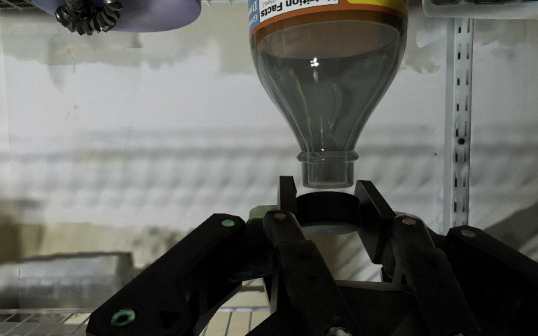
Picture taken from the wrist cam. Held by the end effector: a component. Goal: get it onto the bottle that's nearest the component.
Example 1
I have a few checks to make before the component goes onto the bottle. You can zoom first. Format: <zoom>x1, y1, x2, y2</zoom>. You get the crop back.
<zoom>280, 160, 390, 270</zoom>
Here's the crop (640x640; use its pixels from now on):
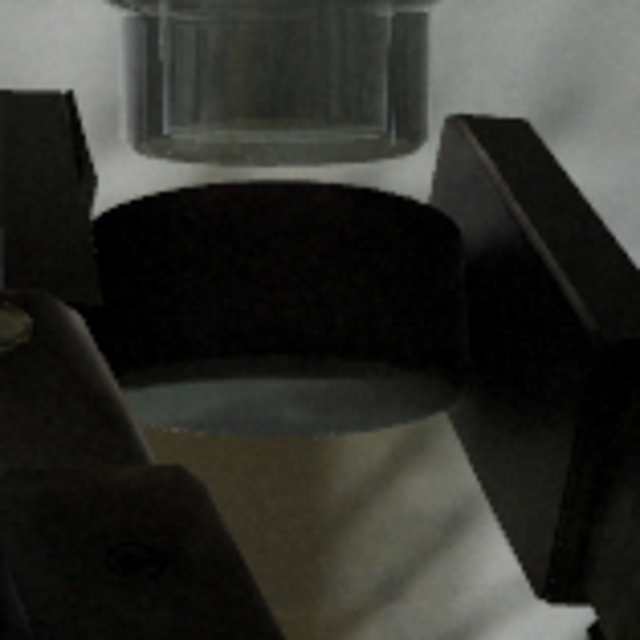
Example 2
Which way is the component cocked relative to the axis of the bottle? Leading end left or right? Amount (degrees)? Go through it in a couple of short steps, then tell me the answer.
Leading end at (267, 241)
10 mm back along its center line: (271, 364)
If it were straight, that would be at (267, 365)
The difference has a component of 3.8 px right
At about 12.86 px/mm, that's 3.8 / 12.86 = 0.3 mm
Its rear end leans asin(0.3 / 10) = 2° that way, so its leading end points left
Answer: Left, 2°
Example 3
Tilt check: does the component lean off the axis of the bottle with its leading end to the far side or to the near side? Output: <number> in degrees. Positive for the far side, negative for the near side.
+27
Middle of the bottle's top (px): (272, 149)
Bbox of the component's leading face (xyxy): [77, 178, 461, 294]
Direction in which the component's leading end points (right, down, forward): [0.04, -0.92, 0.39]
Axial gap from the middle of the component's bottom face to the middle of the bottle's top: 7.0 mm
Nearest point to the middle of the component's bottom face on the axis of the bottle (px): (272, 235)
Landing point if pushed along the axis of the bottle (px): (267, 154)
